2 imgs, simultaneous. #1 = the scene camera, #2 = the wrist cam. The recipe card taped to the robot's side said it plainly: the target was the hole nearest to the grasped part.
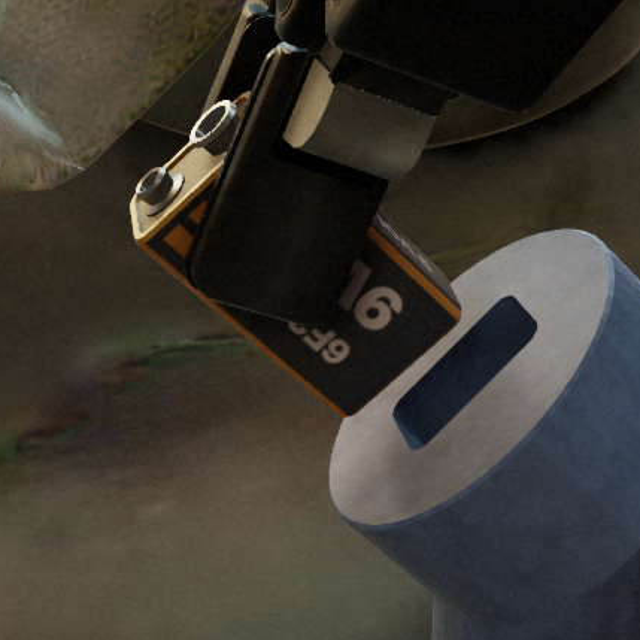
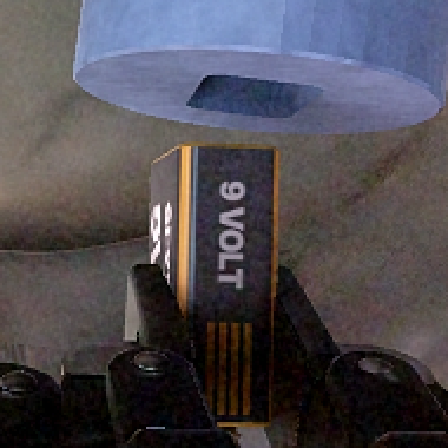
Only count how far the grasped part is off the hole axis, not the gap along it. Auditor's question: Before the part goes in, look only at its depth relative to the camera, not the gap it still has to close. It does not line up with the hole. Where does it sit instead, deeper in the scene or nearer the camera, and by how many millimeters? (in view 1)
Deeper in the scene, 5.0 mm

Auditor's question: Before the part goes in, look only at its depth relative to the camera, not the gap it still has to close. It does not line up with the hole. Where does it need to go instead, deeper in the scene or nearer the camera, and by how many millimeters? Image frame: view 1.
Nearer the camera, 5.0 mm

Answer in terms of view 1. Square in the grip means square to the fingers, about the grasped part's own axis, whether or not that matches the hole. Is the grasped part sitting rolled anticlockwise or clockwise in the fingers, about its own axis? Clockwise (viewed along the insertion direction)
clockwise

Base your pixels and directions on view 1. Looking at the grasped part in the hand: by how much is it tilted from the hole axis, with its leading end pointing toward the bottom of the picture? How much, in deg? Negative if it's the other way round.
0

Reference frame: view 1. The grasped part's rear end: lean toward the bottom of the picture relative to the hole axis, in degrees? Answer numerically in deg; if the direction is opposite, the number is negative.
0

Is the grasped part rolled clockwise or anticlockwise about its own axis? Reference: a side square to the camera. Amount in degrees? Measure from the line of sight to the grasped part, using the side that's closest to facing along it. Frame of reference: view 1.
clockwise, 13 deg

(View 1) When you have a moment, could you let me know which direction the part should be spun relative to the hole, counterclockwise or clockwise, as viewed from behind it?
Counterclockwise

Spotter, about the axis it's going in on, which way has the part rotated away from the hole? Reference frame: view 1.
Clockwise

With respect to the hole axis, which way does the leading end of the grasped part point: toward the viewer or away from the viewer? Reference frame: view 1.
away

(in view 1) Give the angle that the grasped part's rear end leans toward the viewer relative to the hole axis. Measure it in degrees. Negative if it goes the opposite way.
6
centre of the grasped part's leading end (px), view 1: (394, 345)
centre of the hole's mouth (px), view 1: (462, 370)
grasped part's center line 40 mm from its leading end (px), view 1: (217, 186)
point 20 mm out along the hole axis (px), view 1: (376, 290)
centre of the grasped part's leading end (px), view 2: (211, 154)
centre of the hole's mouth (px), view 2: (250, 98)
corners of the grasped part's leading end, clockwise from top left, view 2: (147, 163), (181, 141), (285, 145), (236, 166)
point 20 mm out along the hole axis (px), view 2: (234, 217)
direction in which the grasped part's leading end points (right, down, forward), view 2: [0.03, -1.00, 0.01]
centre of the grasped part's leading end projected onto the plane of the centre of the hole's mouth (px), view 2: (218, 100)
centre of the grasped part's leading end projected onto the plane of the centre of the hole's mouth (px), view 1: (434, 382)
